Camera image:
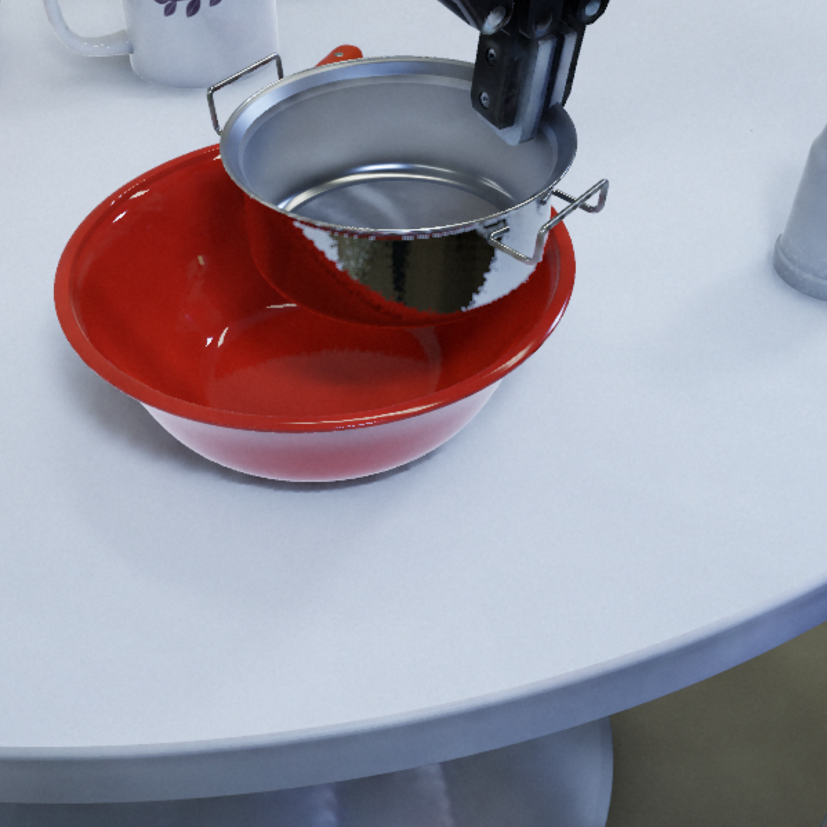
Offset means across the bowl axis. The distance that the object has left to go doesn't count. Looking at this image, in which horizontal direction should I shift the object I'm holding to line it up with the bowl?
To the left.
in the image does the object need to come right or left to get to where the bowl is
left
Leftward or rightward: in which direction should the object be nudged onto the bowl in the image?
Leftward
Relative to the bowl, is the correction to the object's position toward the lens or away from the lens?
Away from the lens
